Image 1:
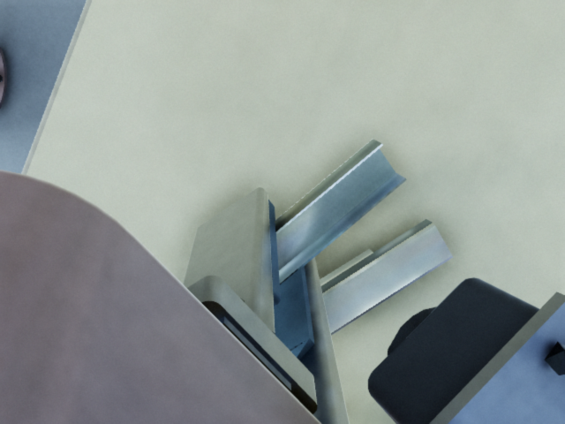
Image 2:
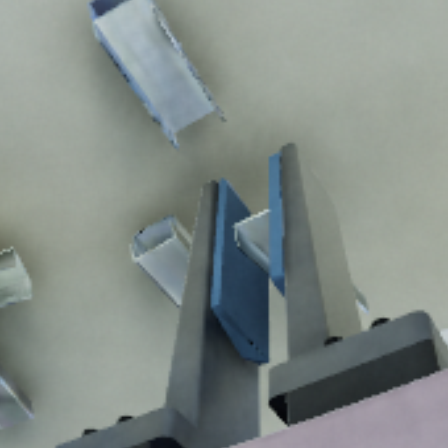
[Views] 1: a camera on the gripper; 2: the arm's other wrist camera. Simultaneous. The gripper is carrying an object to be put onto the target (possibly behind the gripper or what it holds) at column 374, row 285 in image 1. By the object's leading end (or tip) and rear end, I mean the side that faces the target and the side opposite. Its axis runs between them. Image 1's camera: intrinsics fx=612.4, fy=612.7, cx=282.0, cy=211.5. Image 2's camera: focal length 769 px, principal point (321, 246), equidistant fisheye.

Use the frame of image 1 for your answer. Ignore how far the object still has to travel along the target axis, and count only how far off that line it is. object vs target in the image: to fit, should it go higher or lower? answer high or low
low
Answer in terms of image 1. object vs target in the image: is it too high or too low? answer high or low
high
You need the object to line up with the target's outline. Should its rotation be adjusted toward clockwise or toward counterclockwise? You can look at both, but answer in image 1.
It should be adjusted toward clockwise.
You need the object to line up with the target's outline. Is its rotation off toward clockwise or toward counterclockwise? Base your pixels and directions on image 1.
It's off toward counterclockwise.
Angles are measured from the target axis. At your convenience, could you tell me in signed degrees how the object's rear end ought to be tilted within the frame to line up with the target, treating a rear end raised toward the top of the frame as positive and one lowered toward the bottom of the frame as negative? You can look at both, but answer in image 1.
+8°
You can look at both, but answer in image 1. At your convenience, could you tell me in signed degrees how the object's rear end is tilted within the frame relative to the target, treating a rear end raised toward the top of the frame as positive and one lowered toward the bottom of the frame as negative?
-8°
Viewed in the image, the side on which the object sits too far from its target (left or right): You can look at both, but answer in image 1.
Left
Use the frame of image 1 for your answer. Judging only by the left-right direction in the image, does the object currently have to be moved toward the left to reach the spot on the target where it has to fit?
No
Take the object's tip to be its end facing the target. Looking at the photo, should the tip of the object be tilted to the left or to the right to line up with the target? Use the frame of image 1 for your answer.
To the right.
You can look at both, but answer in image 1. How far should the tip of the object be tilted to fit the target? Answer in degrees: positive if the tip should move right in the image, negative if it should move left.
+9°
